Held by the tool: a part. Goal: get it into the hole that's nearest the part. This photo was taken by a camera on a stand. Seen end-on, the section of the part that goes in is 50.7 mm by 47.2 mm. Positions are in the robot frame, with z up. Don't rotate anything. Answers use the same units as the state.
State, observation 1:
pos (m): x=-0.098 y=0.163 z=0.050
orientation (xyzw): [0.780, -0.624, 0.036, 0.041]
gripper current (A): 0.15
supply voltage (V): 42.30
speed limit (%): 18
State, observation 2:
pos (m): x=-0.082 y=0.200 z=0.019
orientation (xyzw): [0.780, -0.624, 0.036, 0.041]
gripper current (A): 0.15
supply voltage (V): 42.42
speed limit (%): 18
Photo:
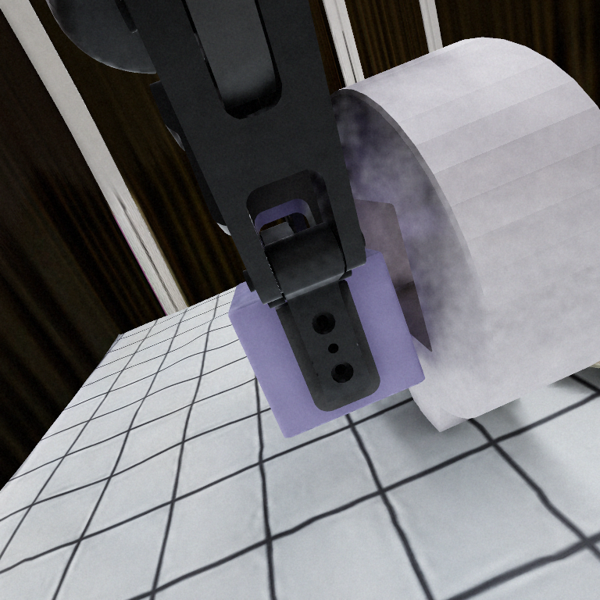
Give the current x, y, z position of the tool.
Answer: x=-0.082 y=0.200 z=0.019
